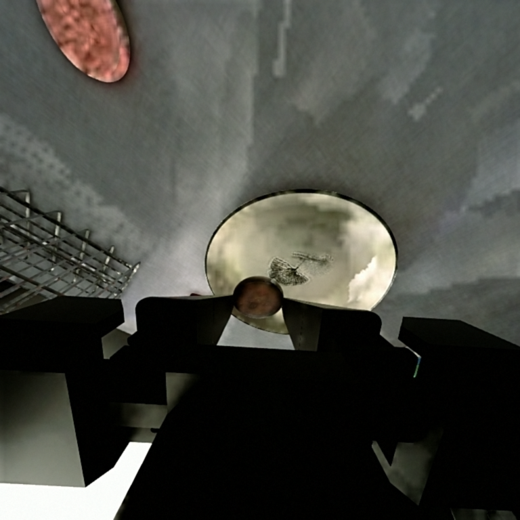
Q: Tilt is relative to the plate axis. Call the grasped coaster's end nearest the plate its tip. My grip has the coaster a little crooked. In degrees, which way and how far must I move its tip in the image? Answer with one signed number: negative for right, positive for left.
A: -4°
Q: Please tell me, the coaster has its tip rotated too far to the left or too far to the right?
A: Too far to the left.
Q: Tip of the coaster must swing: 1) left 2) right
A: 2
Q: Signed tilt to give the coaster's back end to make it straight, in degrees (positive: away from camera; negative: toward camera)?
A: +7°
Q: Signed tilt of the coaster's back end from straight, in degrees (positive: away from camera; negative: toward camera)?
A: -7°
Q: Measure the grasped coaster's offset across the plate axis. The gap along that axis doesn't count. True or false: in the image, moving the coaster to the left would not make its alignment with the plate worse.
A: False
